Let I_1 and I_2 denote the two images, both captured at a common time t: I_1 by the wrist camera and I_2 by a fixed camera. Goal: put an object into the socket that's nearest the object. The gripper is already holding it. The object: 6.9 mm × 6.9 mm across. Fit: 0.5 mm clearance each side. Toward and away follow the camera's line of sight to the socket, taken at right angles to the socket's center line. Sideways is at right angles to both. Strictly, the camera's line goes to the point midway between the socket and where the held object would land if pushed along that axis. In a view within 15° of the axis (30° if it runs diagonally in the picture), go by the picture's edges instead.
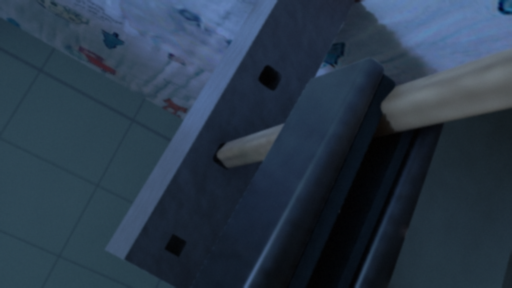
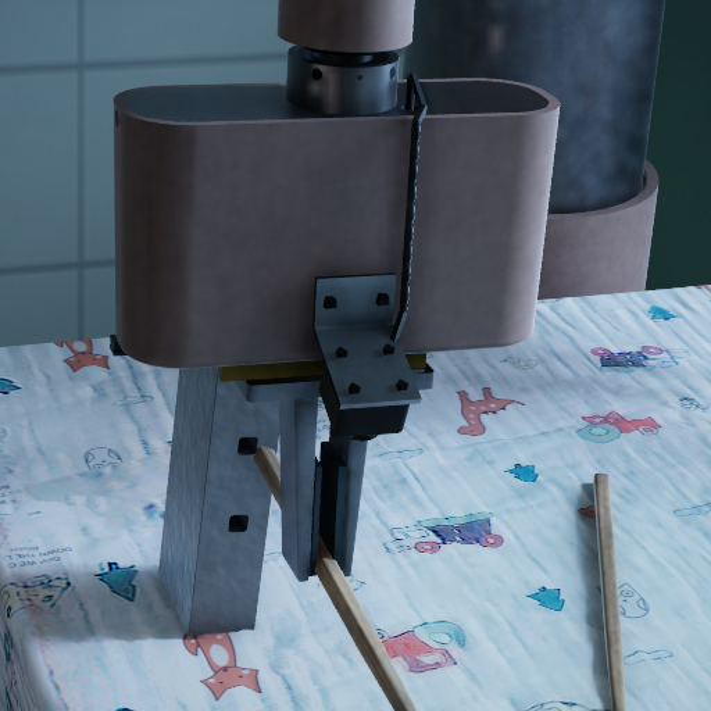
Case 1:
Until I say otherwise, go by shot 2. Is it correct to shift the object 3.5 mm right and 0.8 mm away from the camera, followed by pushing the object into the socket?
No. That move goes the wrong way. Roll the object 15° counterclockwise, as seen from its back end. Shift the object 3.5 mm left and 0.8 mm away from the camera. Then guide it straight in.
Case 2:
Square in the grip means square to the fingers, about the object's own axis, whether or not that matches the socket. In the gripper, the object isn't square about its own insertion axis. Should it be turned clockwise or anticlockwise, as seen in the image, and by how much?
anticlockwise, 19°
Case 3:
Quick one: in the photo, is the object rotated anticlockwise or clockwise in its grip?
It's rotated clockwise in its grip.
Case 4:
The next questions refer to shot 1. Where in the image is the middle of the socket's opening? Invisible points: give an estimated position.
(225, 156)
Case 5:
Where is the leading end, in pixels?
(226, 155)
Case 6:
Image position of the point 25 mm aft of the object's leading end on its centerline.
(257, 147)
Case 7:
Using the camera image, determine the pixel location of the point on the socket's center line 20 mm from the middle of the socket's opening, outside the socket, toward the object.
(247, 149)
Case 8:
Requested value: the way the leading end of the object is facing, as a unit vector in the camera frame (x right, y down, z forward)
[-0.41, 0.12, 0.91]
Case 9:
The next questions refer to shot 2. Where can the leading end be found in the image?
(262, 452)
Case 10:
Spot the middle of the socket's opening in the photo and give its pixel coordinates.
(247, 446)
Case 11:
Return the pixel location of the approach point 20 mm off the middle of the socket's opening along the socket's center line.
(262, 470)
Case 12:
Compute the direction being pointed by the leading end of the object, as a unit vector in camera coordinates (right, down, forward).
[-0.30, -0.43, 0.85]
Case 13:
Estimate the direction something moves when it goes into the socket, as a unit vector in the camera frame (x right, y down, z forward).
[-0.32, -0.43, 0.84]
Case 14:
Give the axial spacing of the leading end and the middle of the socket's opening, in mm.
10.4 mm
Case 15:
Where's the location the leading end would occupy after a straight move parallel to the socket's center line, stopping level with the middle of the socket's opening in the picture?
(254, 439)
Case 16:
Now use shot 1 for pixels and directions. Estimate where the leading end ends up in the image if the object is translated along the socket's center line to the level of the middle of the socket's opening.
(216, 159)
